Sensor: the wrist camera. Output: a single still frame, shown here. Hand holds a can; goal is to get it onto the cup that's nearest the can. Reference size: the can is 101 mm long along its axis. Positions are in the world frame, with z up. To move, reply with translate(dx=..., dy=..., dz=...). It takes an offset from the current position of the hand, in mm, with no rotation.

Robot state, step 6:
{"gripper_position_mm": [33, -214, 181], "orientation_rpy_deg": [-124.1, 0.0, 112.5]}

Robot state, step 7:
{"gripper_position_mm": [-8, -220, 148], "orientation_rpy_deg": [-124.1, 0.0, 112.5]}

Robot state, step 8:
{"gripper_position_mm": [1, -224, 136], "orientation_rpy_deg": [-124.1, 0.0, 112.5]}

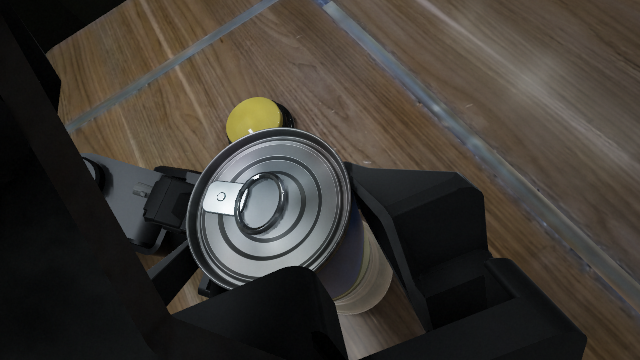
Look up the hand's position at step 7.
[-8, -220, 148]
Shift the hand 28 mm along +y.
translate(dx=0, dy=28, dz=0)
